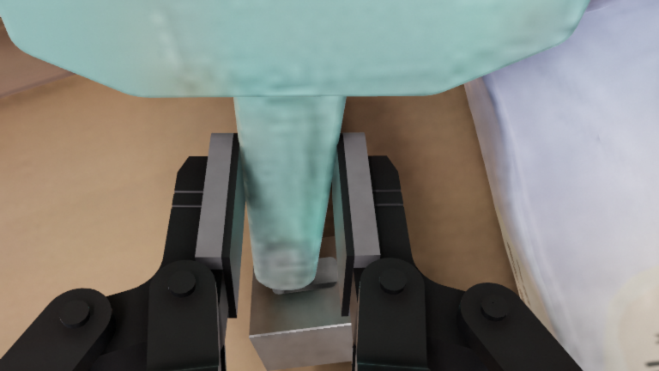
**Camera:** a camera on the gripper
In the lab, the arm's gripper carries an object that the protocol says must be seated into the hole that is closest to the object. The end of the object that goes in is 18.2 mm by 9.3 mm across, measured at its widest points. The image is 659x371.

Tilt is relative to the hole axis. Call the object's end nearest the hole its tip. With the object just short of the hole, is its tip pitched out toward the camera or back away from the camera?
Back away from the camera

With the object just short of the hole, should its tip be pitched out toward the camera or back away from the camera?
Out toward the camera

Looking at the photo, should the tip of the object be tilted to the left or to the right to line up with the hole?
To the right.

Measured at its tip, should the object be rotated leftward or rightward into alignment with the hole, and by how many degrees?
Rightward, 12°

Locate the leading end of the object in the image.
(285, 278)

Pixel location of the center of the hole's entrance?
(304, 275)

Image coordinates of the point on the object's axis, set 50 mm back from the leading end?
(288, 172)

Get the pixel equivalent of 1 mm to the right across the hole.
3.3

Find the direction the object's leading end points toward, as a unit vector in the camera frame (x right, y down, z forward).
[-0.06, 0.62, 0.78]

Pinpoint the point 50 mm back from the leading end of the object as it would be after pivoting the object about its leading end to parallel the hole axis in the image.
(238, 164)

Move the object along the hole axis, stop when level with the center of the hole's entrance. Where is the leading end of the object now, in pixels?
(288, 285)

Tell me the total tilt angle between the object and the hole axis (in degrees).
15°
